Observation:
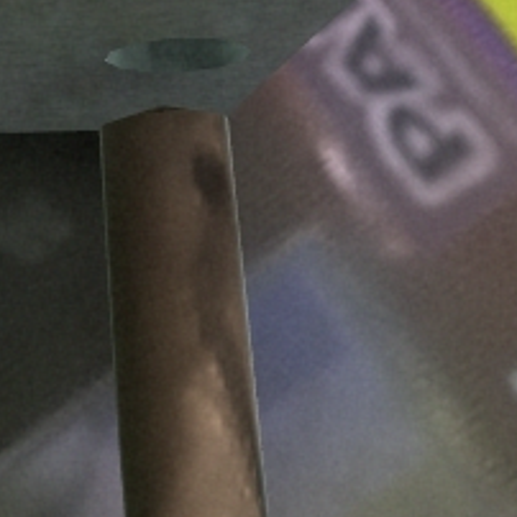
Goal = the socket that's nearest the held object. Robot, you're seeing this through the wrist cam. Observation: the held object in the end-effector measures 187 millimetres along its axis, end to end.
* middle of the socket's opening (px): (178, 56)
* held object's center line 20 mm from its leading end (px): (176, 292)
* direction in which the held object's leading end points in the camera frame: [-0.07, -0.96, 0.27]
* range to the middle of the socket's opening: 12.5 cm
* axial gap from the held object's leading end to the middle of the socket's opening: 4.9 mm
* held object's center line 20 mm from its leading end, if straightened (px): (174, 292)
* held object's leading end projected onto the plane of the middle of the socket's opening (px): (163, 62)
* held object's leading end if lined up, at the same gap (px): (180, 99)
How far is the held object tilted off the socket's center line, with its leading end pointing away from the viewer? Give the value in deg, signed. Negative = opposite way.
0
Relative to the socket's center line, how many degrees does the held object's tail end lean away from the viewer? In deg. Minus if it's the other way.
0
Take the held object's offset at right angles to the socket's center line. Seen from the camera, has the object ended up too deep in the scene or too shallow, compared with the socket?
Too deep
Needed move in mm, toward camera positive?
2.4 mm
